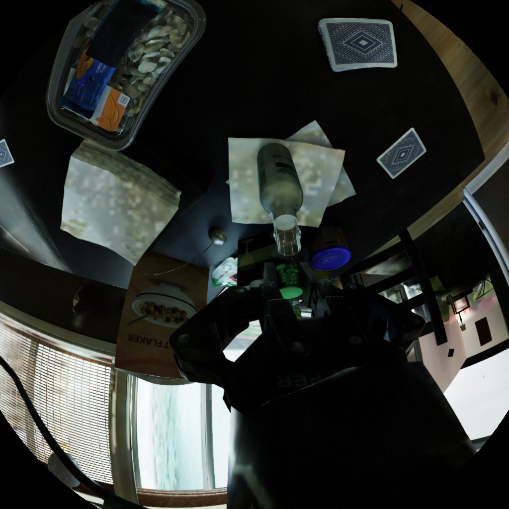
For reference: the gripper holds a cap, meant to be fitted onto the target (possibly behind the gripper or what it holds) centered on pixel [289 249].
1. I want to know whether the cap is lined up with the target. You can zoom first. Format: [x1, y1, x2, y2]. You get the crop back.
[240, 210, 340, 310]
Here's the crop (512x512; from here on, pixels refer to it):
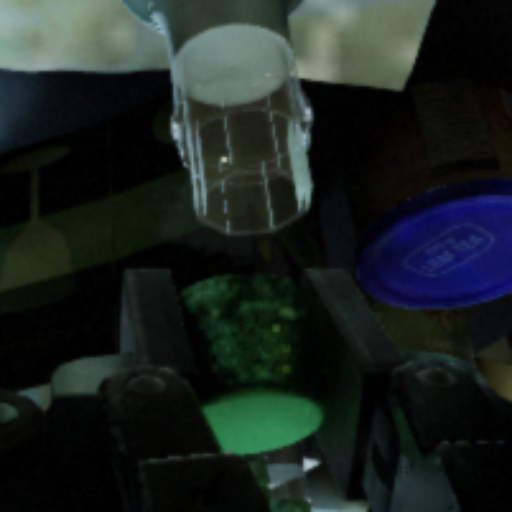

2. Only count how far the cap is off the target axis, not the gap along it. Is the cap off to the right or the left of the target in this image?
The left

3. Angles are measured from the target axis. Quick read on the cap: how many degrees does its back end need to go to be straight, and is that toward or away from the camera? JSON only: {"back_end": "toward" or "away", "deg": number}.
{"back_end": "away", "deg": 1.9}

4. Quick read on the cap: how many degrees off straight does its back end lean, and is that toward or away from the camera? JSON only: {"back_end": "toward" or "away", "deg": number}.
{"back_end": "toward", "deg": 1.9}

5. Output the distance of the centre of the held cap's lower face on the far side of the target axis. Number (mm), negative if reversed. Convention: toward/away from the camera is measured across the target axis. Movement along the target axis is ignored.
+0.2
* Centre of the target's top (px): [254, 203]
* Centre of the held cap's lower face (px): [235, 314]
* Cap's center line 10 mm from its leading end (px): [243, 369]
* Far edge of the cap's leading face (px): [241, 350]
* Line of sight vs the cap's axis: 59.9°
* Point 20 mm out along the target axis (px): [268, 305]
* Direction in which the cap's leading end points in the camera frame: [-0.04, -0.81, 0.58]

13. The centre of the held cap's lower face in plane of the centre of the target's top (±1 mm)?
No
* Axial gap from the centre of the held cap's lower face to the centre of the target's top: 20.8 mm
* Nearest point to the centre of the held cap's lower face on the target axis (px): [269, 309]
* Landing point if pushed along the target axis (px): [223, 208]
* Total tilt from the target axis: 2.6°
